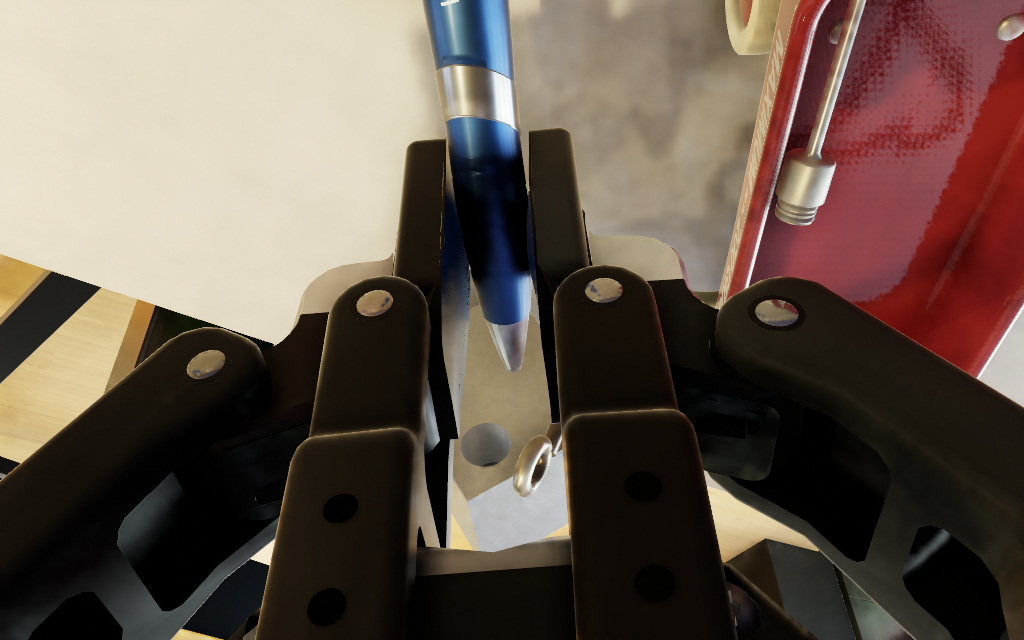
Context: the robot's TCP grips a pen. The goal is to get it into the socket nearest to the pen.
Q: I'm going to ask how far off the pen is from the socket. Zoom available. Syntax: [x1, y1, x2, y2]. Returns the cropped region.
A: [410, 190, 750, 530]
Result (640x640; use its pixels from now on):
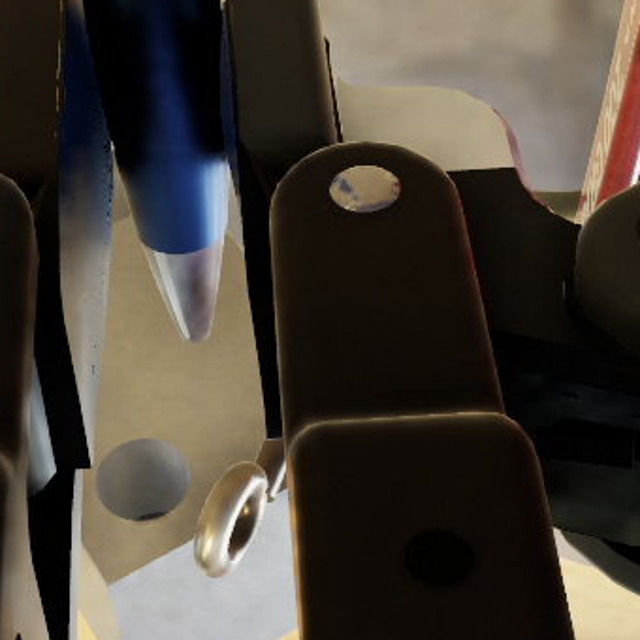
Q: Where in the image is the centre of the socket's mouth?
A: (142, 478)
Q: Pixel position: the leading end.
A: (195, 334)
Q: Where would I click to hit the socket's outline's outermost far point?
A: (136, 439)
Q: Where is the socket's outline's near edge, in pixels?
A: (149, 520)
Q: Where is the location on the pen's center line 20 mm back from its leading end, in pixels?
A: (175, 182)
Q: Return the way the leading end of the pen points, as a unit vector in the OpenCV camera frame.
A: [0.09, 0.72, 0.69]
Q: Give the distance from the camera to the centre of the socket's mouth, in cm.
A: 16.8 cm
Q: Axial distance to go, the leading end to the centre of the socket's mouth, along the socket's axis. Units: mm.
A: 20 mm
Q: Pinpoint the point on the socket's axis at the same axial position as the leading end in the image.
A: (119, 368)
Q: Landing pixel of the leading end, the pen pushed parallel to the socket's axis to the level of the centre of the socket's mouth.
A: (211, 447)
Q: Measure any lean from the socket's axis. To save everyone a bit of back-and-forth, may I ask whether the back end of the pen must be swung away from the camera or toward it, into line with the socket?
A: Toward
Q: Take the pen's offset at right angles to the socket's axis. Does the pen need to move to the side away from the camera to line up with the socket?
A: No
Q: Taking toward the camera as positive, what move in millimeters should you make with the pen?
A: 2 mm
